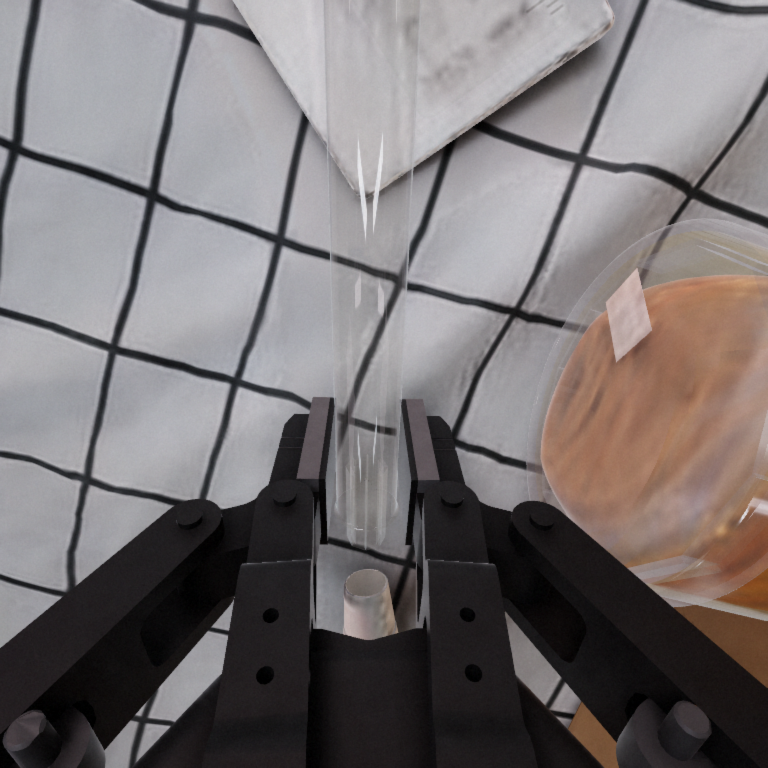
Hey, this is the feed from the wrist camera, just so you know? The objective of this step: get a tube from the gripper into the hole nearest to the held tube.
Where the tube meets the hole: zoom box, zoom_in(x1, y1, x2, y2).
zoom_in(240, 370, 520, 650)
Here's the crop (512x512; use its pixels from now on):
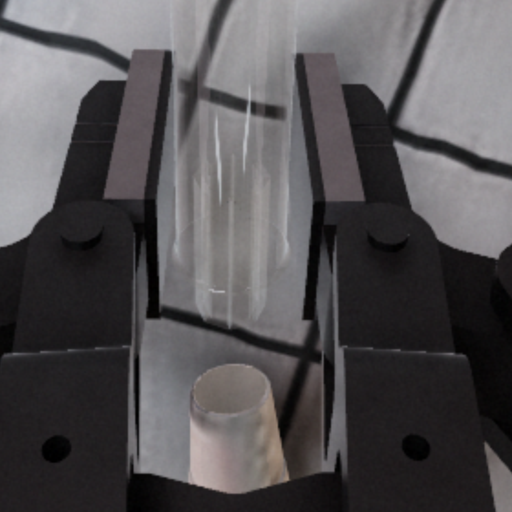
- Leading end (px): (230, 302)
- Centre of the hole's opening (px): (230, 388)
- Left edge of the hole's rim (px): (193, 393)
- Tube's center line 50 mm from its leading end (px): (233, 72)
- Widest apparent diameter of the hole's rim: 73 px
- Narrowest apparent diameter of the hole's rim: 47 px
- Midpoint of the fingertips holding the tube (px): (232, 122)
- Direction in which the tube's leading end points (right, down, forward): [-0.03, 0.88, 0.48]
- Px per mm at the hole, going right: 5.5
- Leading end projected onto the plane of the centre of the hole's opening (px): (236, 368)
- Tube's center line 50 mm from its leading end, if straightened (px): (207, 44)
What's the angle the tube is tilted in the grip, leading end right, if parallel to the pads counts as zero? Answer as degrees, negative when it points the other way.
0.7
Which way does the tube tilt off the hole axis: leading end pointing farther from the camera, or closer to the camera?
Farther
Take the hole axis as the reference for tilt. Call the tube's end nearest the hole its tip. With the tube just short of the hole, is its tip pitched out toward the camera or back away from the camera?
Back away from the camera
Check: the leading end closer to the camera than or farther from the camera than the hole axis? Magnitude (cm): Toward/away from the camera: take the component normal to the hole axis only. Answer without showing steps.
Farther, 0.6 cm
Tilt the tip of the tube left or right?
Right
